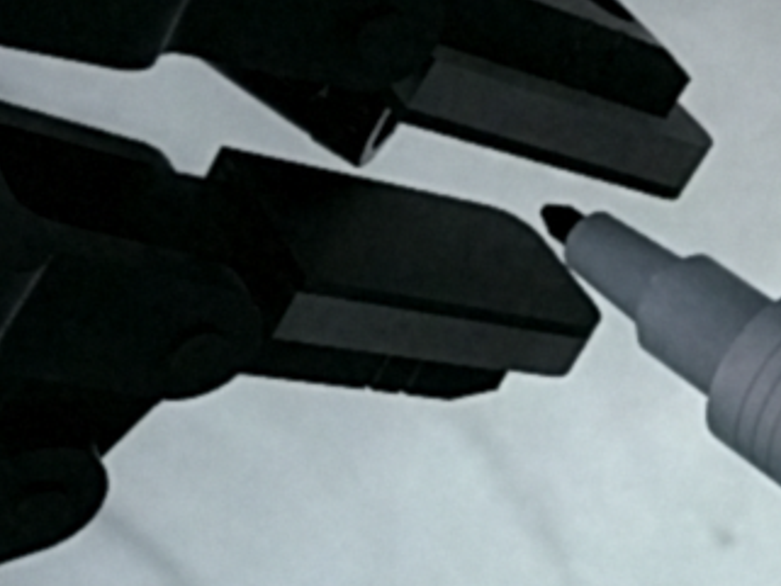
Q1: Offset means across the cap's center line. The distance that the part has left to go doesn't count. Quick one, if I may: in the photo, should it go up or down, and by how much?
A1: Up, 1.7 mm
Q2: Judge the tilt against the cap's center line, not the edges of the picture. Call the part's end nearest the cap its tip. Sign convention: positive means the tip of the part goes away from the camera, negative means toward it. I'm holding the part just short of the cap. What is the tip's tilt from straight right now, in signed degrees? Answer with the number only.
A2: 33
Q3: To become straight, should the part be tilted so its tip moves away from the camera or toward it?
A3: It should be tilted so its tip moves toward the camera.
